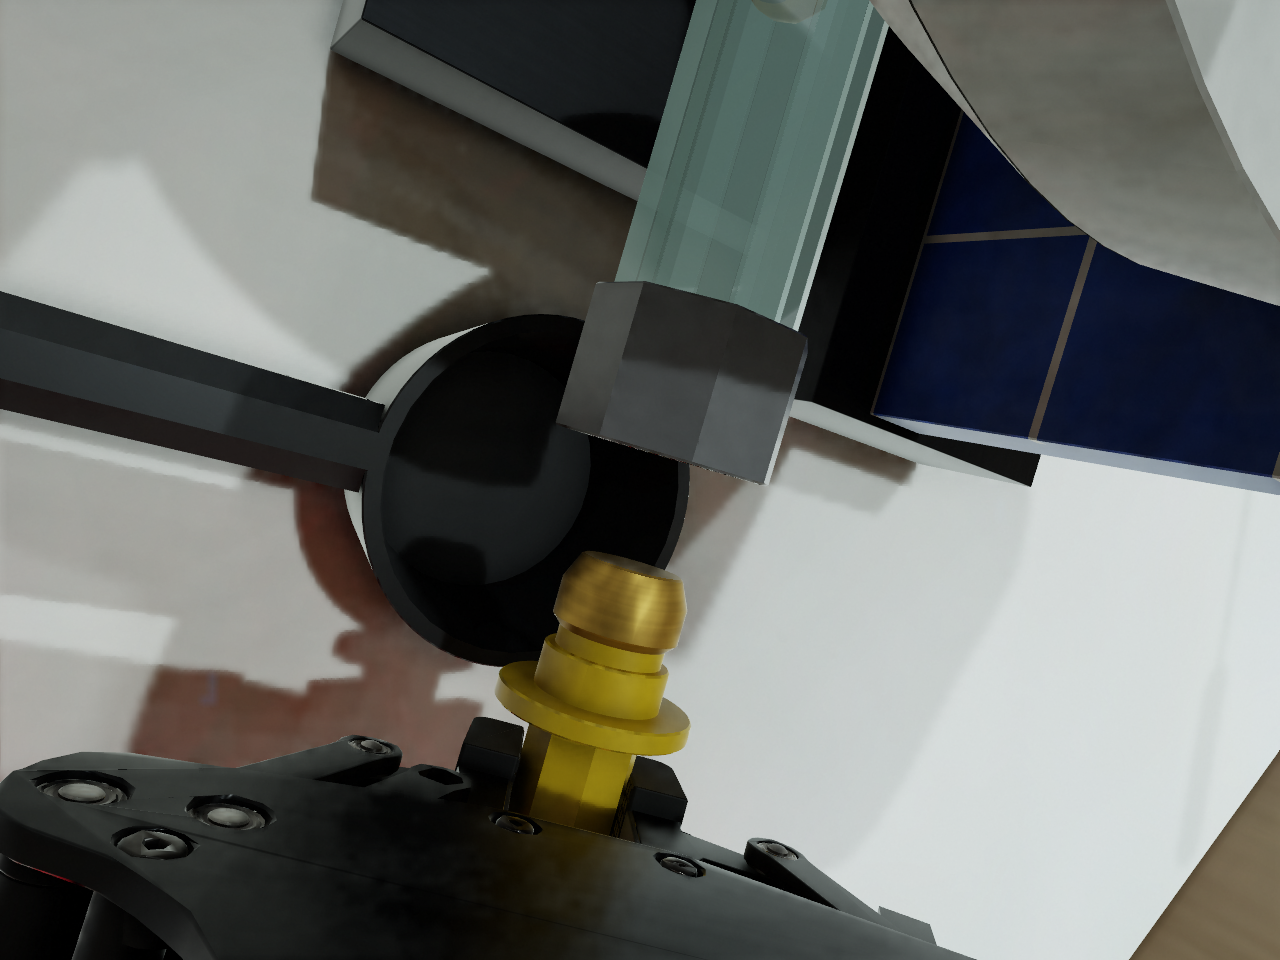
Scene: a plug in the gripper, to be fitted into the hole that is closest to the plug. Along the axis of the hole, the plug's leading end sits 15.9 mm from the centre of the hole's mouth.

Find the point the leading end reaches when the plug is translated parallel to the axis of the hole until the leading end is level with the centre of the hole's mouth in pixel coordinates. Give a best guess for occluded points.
(664, 456)
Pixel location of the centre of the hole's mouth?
(663, 456)
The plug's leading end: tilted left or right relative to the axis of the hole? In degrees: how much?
Left, 1 degree
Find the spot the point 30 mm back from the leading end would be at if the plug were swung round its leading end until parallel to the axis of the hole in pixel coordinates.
(573, 767)
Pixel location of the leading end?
(632, 565)
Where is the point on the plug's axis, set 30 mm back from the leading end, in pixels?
(575, 769)
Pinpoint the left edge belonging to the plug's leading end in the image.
(578, 549)
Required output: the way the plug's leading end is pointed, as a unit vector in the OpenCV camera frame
[0.27, -0.96, -0.01]
